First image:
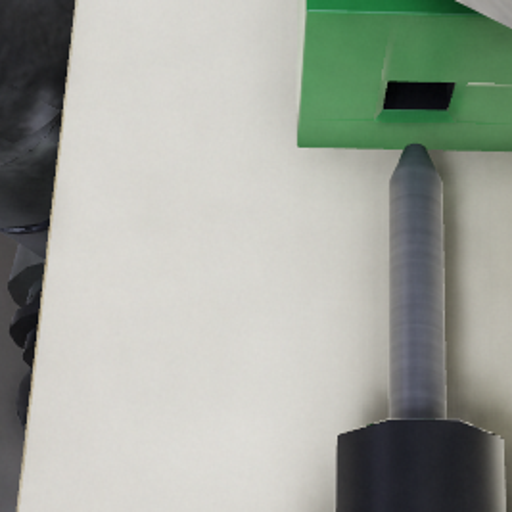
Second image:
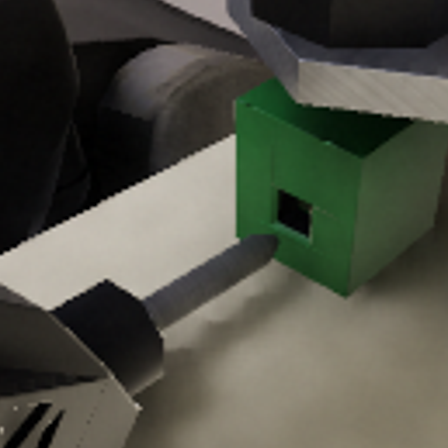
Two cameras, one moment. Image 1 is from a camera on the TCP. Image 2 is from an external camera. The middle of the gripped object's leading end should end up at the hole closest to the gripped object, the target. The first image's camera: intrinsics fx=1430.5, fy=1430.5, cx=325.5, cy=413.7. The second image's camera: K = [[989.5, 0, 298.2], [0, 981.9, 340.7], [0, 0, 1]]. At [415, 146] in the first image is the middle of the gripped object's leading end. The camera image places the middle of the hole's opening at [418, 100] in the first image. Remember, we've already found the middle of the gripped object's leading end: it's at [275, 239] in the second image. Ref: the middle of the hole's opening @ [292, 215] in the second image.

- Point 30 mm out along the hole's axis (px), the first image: [421, 413]
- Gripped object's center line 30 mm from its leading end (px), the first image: [417, 452]
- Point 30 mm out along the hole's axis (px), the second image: [143, 319]
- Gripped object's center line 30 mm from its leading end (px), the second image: [122, 333]
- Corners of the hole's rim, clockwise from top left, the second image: [276, 189], [309, 206], [308, 241], [275, 224]
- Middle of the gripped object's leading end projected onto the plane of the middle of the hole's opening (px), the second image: [290, 228]
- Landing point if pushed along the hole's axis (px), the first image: [414, 113]
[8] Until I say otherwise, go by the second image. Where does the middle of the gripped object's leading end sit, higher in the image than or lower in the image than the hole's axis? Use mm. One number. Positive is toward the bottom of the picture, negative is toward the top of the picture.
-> +1.5
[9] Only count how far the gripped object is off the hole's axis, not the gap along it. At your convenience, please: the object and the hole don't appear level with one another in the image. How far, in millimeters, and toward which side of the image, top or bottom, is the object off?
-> Toward the bottom, 1.5 mm
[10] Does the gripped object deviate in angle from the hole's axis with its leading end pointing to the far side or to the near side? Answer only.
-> Far side
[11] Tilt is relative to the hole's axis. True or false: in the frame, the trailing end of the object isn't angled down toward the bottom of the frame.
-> True
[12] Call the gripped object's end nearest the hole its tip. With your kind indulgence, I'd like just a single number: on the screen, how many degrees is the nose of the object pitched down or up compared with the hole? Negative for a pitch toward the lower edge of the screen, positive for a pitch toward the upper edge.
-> -2.9°
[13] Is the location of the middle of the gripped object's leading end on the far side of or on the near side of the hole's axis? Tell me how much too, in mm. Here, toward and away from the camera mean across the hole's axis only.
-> Far side, 2.1 mm
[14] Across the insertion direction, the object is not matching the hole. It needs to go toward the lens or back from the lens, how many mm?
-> Toward the lens, 2.1 mm.
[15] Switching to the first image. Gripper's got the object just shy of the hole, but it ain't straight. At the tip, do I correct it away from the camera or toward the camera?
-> Toward
